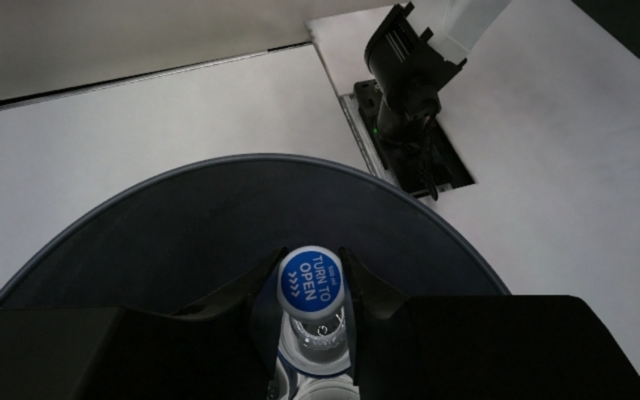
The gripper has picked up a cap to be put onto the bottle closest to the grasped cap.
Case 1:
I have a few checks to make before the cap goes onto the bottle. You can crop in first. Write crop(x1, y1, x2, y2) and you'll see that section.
crop(230, 190, 380, 340)
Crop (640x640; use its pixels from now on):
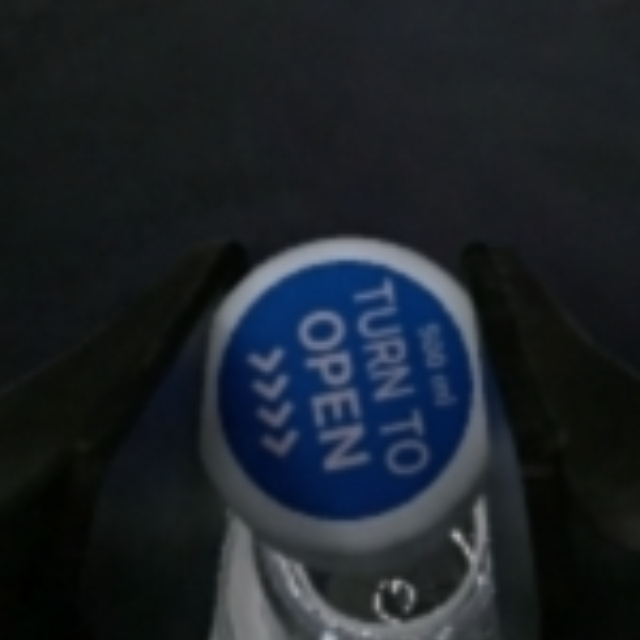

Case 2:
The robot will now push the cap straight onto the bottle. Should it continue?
No. Shift the cap 3 mm right and 9 mm down in the image. Then push it straight on.

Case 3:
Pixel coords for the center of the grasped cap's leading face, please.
(354, 417)

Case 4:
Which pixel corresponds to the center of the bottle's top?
(383, 511)

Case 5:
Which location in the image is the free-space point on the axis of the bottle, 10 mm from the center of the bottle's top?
(382, 500)

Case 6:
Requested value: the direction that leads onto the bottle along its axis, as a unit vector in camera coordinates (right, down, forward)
[0.02, 0.44, 0.90]

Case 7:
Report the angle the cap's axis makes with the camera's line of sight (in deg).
11°

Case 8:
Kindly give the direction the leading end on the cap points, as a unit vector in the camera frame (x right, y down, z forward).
[0.04, 0.46, 0.89]

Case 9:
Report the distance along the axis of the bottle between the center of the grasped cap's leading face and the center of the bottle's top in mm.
Can't tell exactly when looking along the axis: probably 0 to 12 mm. A look from the side would help.

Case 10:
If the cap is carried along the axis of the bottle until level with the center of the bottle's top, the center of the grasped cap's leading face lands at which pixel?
(355, 420)

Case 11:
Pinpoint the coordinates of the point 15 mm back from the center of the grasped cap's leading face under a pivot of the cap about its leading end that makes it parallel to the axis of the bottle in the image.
(348, 389)
